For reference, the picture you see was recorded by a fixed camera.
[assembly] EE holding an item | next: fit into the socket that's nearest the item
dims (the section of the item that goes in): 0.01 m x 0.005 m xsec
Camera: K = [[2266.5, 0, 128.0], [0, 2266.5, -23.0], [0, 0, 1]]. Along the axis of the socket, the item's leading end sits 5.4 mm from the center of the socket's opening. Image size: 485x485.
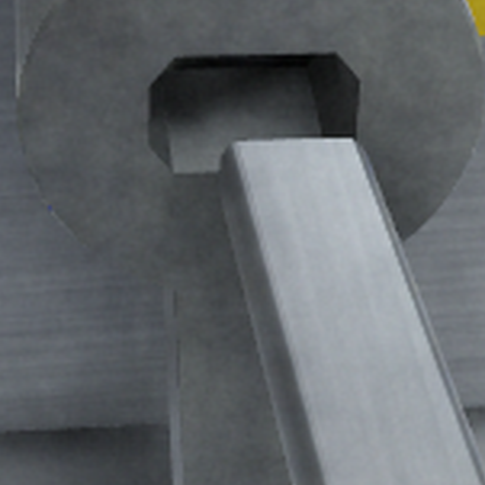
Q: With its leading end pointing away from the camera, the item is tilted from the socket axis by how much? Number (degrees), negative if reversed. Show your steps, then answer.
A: Leading end at (289, 162)
30 mm back along its center line: (372, 426)
If it were straight, that would be at (351, 465)
The difference has a component of 32.5 px towards the camera
At about 13.24 px/mm, that's 32.5 / 13.24 = 2.5 mm
Its rear end leans asin(2.5 / 30) = 5° that way, so its leading end points away from the camera
Final answer: +5
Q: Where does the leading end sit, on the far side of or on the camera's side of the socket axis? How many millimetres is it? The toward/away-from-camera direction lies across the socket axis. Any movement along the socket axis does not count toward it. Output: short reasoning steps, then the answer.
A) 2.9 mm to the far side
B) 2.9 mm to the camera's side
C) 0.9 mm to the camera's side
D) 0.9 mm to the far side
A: Leading end at (289, 162), socket at (253, 113)
Gap along the axis ≈ 5.4 mm
Pushed straight in, it lands at (280, 118)
Its miss has a component of 10.1 px away from the camera
Scale that way ≈ 11.75 px/mm
Offset = 10.1 / 11.75 = 0.9 mm
Final answer: D
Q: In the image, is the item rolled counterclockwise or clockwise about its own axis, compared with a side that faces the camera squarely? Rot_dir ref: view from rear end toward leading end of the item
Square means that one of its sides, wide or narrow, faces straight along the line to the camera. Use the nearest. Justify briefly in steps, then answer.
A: Across its leading end, its midline runs from (217, 165) to (362, 160)
Square to the camera, that would run from (220, 184) to (359, 141)
So it's rolled about 18° clockwise
Final answer: clockwise
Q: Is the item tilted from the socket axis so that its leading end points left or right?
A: left
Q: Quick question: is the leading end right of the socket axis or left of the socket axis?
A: right
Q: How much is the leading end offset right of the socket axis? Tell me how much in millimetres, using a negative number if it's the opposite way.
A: +1.8
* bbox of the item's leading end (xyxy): [216, 129, 362, 196]
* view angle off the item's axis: 31°
